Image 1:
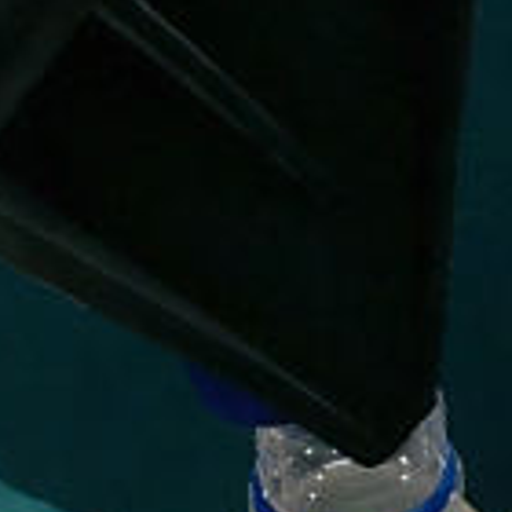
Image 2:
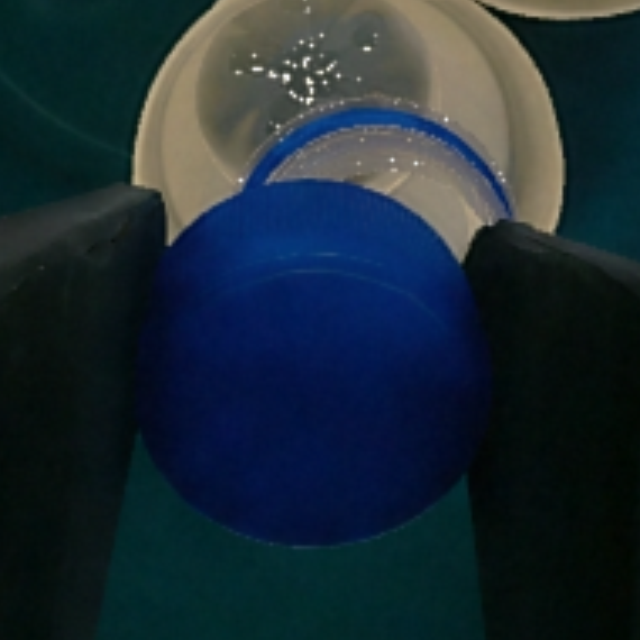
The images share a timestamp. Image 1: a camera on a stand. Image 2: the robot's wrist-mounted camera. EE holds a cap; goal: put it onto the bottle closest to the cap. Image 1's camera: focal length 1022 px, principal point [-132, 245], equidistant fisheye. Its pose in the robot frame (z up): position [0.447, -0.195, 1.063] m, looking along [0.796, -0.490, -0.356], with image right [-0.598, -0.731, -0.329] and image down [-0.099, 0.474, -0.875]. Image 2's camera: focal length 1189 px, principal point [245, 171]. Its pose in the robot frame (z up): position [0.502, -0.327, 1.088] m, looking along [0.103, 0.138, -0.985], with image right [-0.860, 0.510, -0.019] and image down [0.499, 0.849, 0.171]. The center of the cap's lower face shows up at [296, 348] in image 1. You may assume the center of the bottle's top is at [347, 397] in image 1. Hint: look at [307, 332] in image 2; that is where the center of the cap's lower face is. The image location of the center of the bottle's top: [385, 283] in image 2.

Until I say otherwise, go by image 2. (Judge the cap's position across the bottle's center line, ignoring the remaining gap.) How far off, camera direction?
1.3 mm too far from the camera.
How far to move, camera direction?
1.3 mm toward the camera.
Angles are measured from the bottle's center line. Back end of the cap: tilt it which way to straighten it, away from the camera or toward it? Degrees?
Toward the camera, 10.9°
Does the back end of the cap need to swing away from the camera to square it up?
No
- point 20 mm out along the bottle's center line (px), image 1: [330, 270]
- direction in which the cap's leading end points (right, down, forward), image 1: [0.50, 0.79, 0.36]
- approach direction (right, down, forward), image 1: [0.33, 0.87, 0.36]
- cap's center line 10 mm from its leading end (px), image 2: [312, 390]
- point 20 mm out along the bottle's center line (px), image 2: [409, 350]
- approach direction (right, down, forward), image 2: [0.02, -0.17, 0.99]
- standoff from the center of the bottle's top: 5.7 mm
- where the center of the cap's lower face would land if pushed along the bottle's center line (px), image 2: [305, 314]
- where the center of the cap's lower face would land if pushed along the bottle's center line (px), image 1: [301, 382]
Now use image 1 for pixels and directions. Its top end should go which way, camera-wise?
Away from the camera.
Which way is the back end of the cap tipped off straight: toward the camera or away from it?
The back end is tipped toward the camera.
